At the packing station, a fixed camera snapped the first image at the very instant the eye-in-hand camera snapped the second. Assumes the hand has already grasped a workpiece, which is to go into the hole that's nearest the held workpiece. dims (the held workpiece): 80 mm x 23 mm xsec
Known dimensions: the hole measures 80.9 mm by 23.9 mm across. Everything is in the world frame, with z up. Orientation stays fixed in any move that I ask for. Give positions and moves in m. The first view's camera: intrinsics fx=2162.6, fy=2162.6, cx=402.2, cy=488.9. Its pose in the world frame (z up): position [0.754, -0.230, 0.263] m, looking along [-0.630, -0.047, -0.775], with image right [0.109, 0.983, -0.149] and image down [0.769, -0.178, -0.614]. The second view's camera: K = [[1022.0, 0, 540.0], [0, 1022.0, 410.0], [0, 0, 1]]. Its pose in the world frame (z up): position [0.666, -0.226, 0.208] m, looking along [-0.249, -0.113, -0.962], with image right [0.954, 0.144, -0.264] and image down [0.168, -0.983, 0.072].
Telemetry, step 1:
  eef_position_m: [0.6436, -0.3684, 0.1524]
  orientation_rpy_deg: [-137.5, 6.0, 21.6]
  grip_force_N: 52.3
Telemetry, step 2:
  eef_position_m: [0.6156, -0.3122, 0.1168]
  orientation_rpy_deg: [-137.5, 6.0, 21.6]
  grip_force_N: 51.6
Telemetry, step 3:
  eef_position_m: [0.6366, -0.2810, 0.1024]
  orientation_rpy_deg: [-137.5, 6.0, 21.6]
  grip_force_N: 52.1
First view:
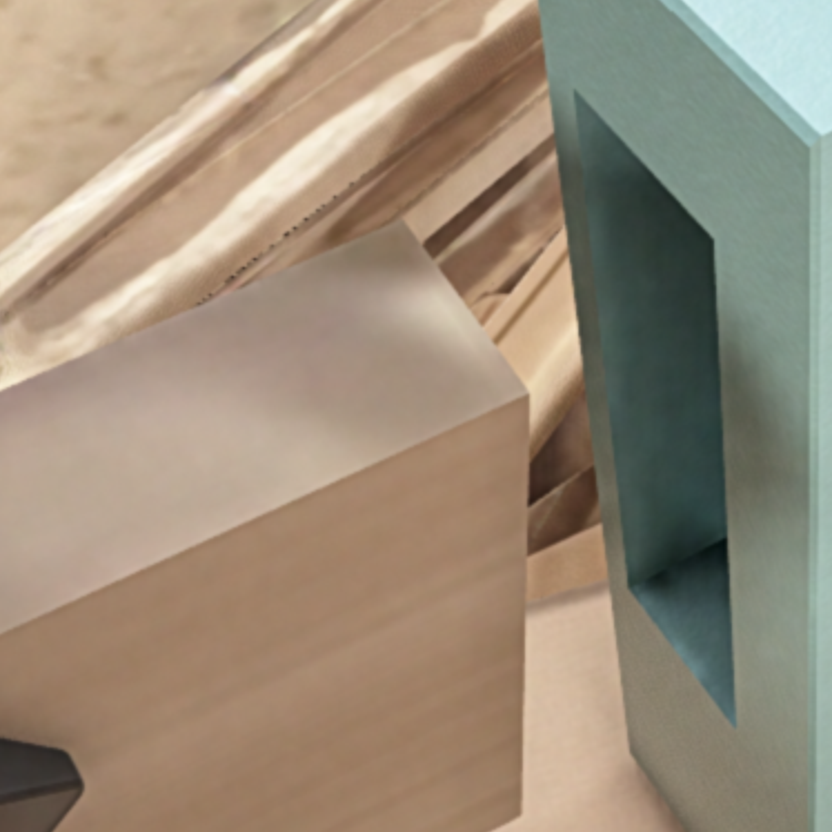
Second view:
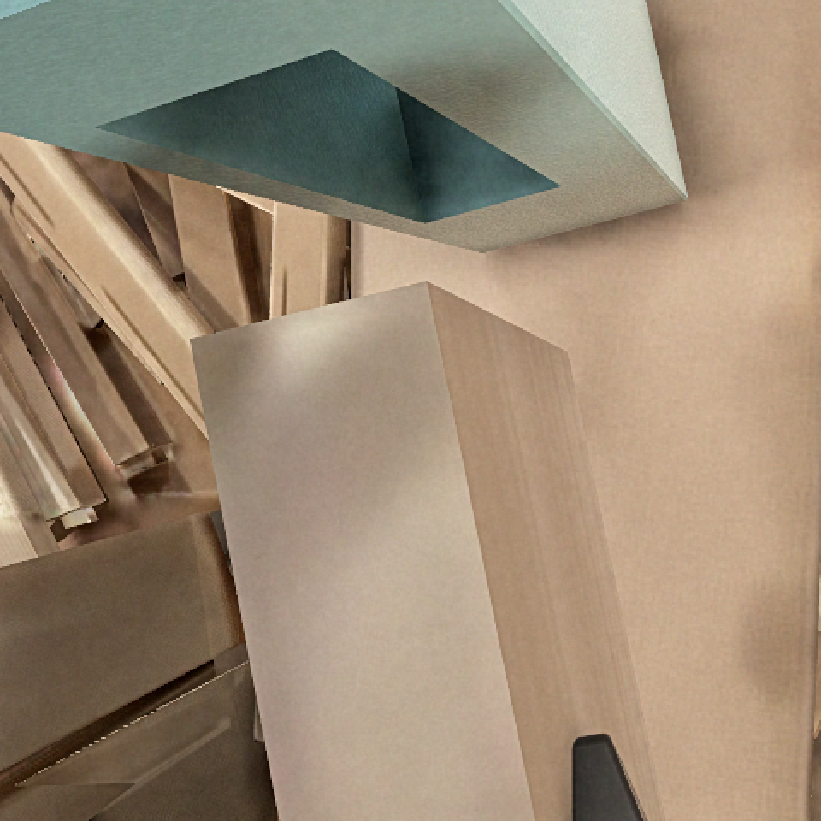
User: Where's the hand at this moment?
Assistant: [0.6366, -0.2810, 0.1024]

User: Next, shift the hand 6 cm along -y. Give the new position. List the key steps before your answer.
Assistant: Now at [0.6366, -0.2810, 0.1024]
Move by [0.0000, -0.0600, 0.0000]
x: 0.6366 + 0.0000 = 0.6366
y: -0.2810 - 0.0600 = -0.3410
z: 0.1024 + 0.0000 = 0.1024
Answer: [0.6366, -0.3410, 0.1024]

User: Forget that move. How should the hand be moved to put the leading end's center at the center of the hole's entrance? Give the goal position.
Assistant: [0.6296, -0.2592, 0.1057]
